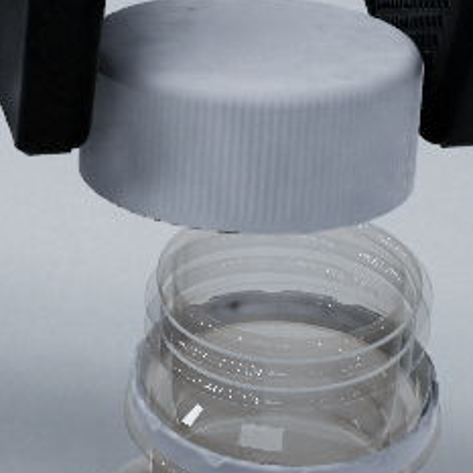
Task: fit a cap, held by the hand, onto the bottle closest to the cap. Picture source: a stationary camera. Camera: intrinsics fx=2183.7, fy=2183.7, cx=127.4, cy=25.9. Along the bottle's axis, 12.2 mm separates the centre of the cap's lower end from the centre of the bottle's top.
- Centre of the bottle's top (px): (291, 268)
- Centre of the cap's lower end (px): (245, 172)
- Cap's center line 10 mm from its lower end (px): (251, 66)
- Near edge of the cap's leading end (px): (240, 236)
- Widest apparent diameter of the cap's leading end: 336 px
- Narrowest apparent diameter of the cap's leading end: 118 px
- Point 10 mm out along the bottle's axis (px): (297, 176)
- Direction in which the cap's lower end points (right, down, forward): [-0.04, 0.96, 0.29]
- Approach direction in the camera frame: [-0.02, 0.90, 0.44]
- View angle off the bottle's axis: 58 degrees
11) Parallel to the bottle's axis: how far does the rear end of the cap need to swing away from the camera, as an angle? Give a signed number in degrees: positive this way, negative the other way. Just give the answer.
-10
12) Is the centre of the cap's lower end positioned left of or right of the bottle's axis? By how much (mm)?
4.7 mm left
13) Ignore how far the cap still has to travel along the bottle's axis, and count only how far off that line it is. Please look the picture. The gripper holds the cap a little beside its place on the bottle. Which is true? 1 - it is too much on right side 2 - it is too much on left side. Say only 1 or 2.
2
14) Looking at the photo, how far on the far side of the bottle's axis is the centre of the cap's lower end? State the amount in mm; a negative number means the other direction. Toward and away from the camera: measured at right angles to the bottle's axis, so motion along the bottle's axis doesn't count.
-3.6
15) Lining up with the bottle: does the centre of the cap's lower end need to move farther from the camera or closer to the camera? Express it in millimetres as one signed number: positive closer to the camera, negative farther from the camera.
-3.6
